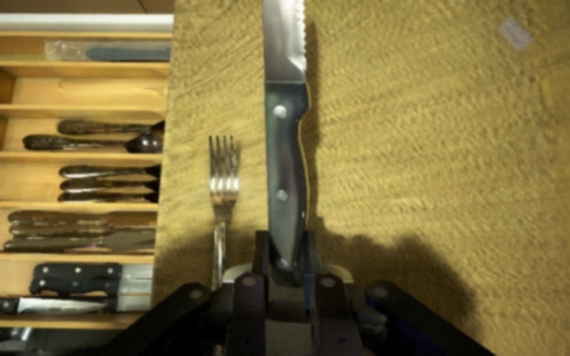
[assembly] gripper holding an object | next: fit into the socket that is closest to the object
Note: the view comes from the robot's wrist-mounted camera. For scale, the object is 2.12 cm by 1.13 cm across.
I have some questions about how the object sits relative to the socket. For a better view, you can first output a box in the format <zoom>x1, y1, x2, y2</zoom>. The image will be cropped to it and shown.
<zoom>150, 96, 410, 356</zoom>
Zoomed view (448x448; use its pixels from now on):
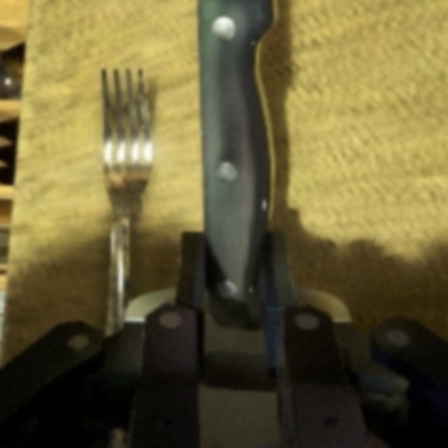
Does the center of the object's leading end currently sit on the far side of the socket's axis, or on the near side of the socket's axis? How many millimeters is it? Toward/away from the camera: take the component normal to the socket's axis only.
Far side, 6.8 mm
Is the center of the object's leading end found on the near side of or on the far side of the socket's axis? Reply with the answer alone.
Far side
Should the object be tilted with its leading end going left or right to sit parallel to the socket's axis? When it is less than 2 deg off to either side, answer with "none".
none
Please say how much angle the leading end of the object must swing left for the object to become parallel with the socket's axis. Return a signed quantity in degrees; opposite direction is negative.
-1
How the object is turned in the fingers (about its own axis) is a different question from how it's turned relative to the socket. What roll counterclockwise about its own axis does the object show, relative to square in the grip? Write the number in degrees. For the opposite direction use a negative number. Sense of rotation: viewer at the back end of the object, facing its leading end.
-11
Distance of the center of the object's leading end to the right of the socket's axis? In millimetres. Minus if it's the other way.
0.7
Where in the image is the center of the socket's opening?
(241, 370)
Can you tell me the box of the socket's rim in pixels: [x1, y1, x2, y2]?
[197, 350, 283, 393]
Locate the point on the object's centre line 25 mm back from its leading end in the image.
(241, 255)
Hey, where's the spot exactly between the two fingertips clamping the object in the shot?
(234, 258)
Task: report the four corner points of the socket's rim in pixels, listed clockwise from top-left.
(206, 350), (283, 355), (280, 393), (197, 386)
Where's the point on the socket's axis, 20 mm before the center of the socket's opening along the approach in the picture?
(240, 320)
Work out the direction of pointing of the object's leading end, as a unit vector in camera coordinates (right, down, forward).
[0.01, 0.92, 0.39]
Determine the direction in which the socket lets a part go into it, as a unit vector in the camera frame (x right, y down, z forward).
[0.03, 0.92, 0.38]
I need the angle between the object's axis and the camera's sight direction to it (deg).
49 deg
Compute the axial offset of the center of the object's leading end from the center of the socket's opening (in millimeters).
13.5 mm
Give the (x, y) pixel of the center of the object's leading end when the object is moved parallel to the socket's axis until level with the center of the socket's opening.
(243, 354)
